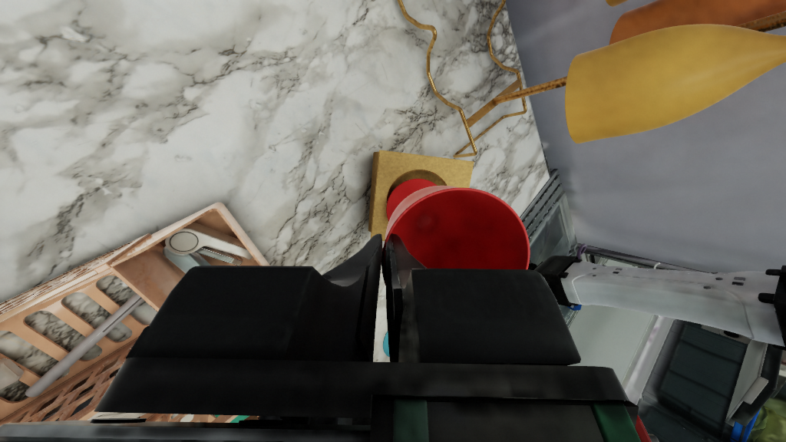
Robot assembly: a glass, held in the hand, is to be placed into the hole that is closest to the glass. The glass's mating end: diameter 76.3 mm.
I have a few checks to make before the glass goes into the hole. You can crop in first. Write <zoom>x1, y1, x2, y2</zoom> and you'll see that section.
<zoom>300, 110, 480, 290</zoom>
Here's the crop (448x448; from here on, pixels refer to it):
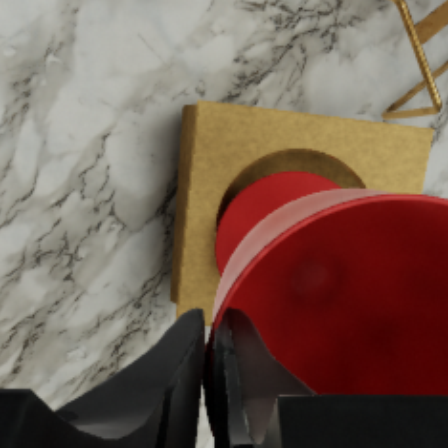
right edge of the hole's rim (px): (376,230)
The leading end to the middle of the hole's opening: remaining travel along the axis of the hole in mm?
Unclear when looking along the axis: probably 0 to 25 mm. A look from the side would help.
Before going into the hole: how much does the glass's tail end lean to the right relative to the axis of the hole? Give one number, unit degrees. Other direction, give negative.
0.3
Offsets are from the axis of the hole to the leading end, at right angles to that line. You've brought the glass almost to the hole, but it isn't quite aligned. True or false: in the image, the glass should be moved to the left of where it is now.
False
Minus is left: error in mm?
-2.5 mm
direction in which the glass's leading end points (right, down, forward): [-0.04, -0.23, 0.97]
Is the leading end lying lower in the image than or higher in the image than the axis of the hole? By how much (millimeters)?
lower, 8.3 mm
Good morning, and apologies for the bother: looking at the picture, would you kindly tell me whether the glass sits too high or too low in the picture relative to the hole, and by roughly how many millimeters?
Too low, by 8.3 mm
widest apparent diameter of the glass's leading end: 154 px
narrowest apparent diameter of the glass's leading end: 148 px
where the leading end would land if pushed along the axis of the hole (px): (290,247)
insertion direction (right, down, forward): [-0.03, -0.23, 0.97]
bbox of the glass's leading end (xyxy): [215, 171, 367, 321]
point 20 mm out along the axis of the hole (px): (302,237)
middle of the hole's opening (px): (296,230)
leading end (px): (291,248)
